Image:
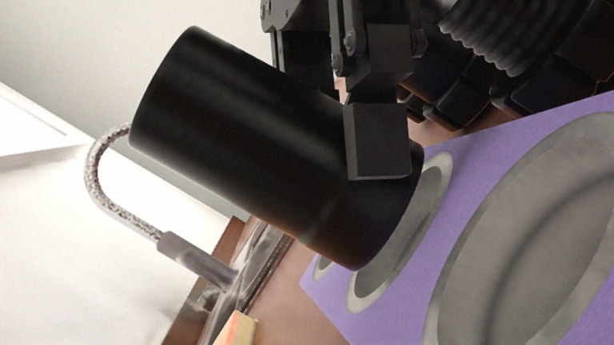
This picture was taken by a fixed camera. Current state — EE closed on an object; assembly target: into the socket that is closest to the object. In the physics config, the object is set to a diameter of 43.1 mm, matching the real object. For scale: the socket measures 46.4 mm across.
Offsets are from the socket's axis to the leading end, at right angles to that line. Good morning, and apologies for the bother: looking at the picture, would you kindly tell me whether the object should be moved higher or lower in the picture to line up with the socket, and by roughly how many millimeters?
Lower, by 4.3 mm
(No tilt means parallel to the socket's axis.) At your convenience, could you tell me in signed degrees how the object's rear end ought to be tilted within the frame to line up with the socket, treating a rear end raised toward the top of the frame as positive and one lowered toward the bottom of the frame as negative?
+3°
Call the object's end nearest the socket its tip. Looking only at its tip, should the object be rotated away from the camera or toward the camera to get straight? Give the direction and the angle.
Toward the camera, 2°
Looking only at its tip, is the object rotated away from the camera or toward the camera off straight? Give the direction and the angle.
Away from the camera, 2°
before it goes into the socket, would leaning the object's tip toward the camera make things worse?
no
